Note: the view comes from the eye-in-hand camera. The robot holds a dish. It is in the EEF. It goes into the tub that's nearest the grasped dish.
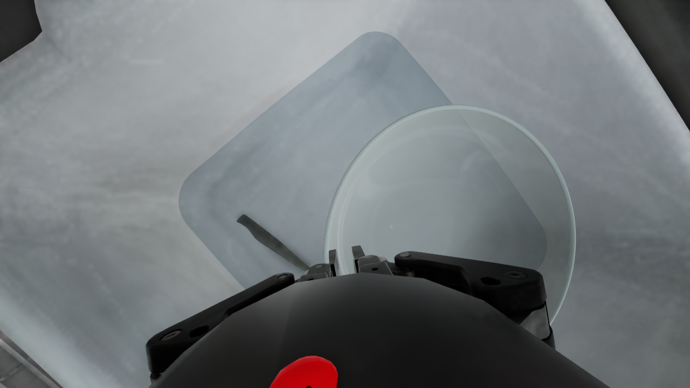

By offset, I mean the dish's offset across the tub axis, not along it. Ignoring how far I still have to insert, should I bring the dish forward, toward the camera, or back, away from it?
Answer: I should bring it forward.
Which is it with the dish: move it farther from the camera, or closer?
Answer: Move it closer to the camera, 16.1 mm.
